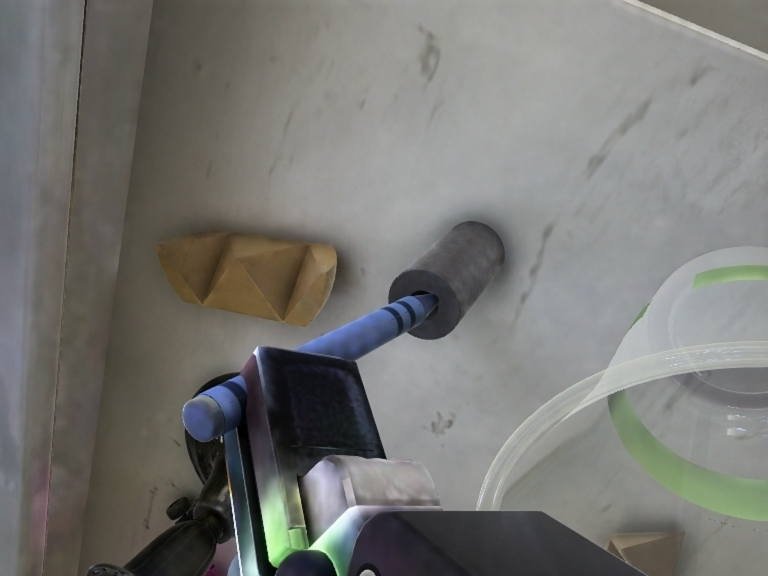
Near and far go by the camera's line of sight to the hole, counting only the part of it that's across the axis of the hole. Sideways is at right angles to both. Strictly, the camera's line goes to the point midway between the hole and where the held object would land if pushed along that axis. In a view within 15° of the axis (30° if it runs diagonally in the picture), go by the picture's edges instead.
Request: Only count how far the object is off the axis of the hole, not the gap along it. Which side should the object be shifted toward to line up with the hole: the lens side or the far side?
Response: the far side
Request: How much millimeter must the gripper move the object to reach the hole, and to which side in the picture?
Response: 1.1 mm to the left
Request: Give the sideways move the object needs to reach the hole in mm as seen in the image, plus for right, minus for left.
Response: -1.1 mm
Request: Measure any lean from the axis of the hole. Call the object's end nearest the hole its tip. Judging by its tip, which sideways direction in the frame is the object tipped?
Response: Right
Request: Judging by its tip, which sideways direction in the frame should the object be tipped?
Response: Left
